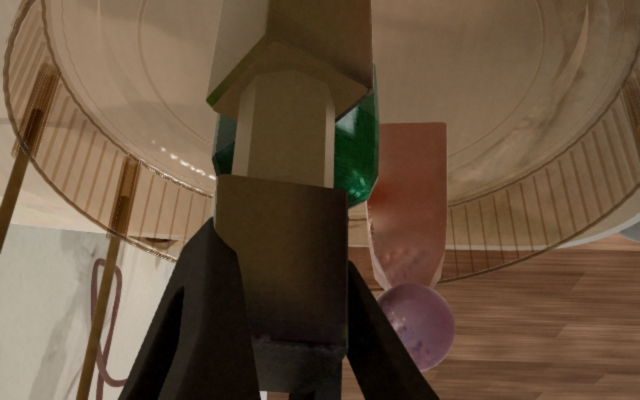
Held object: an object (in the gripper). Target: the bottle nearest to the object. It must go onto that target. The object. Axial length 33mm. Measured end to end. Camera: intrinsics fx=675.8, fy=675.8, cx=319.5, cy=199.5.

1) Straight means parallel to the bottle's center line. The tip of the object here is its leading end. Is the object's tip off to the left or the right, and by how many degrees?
The left, 2°

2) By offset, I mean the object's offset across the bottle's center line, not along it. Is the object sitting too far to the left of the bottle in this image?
Yes

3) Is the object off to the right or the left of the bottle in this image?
The left

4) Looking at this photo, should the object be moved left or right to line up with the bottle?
It should be moved right.

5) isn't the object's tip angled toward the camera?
no

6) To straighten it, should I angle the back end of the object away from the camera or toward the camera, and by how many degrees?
Away from the camera, 4 degrees

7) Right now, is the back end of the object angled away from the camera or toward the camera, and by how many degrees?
Toward the camera, 4 degrees
